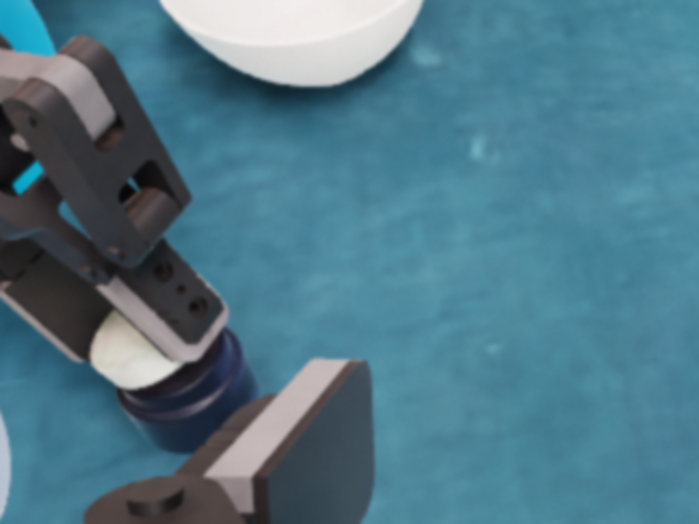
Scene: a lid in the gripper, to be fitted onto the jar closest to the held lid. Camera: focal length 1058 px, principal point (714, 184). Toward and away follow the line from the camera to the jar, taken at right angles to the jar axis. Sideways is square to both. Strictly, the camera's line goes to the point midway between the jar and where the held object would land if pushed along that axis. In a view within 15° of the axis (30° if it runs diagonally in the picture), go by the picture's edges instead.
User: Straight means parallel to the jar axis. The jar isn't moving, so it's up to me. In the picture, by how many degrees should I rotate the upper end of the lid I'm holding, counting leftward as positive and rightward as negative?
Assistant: -15°
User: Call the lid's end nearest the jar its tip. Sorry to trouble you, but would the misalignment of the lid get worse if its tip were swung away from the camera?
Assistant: No
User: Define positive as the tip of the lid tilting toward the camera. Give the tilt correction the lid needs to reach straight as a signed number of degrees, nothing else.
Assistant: -20
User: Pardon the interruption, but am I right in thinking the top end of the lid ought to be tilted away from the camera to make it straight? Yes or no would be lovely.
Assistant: No
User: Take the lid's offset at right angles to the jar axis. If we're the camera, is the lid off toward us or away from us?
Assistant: toward us
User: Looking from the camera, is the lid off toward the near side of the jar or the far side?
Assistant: Near side
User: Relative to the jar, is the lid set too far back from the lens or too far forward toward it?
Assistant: Too far forward toward the lens, 2.5 mm.
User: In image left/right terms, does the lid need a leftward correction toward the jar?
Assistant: Yes
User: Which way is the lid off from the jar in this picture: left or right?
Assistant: right
